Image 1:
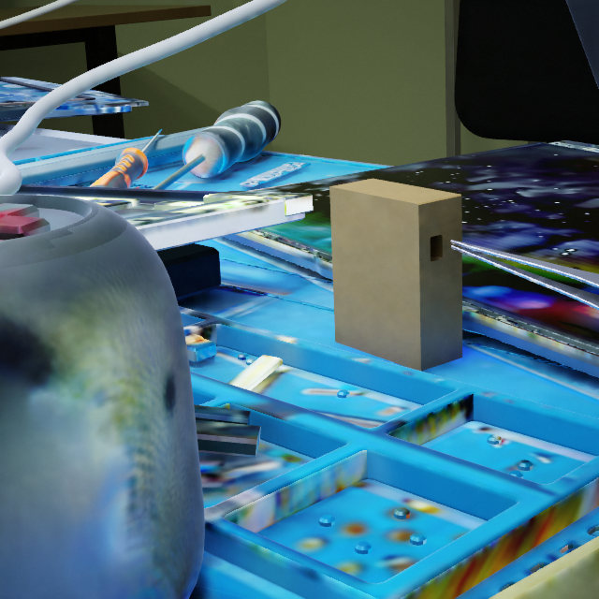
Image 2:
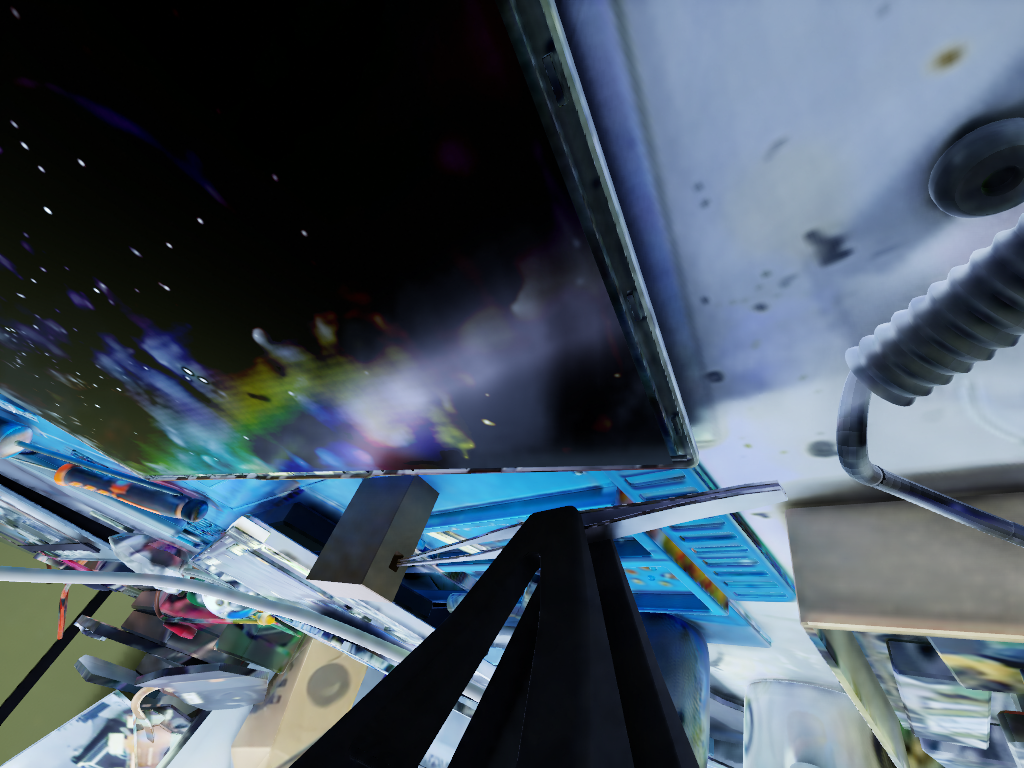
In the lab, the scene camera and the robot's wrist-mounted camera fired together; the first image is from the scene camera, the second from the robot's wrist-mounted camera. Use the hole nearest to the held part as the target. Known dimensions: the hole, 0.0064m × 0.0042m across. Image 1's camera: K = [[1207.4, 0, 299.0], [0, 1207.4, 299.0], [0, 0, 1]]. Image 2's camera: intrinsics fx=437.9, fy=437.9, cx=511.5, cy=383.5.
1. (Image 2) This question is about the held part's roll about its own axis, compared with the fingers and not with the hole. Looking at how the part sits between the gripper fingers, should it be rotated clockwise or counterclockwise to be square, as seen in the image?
Clockwise
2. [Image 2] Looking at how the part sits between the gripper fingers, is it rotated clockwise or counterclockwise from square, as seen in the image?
Counterclockwise
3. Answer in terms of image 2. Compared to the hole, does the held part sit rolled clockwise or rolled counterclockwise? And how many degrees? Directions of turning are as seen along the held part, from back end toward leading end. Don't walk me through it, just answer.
counterclockwise, 9 deg
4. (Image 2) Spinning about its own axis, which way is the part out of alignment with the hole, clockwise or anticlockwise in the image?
It's out anticlockwise.
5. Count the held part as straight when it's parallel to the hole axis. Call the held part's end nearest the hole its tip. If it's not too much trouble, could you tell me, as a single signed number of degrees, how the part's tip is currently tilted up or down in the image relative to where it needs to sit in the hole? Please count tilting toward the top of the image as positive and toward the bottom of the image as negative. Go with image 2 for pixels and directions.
-8°
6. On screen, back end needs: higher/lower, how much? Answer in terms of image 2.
Lower, 8°
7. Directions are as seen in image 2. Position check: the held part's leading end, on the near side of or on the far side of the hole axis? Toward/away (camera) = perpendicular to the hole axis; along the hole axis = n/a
near side
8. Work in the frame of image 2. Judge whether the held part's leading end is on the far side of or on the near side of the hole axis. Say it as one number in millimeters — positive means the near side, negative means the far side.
+2.2
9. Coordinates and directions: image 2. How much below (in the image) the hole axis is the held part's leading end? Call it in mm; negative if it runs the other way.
+0.5
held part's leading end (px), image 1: [451, 244]
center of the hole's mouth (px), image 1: [436, 248]
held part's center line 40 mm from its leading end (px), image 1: [587, 287]
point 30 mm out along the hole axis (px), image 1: [526, 269]
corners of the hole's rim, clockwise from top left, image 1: [430, 237], [442, 234], [442, 258], [430, 261]
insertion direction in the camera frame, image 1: [-0.61, -0.20, 0.77]
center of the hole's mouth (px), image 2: [396, 561]
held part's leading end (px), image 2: [397, 562]
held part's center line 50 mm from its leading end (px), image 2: [506, 542]
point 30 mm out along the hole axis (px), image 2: [457, 564]
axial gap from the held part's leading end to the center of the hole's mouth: 3.6 mm
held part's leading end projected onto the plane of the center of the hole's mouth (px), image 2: [391, 562]
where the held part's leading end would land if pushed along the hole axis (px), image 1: [441, 241]
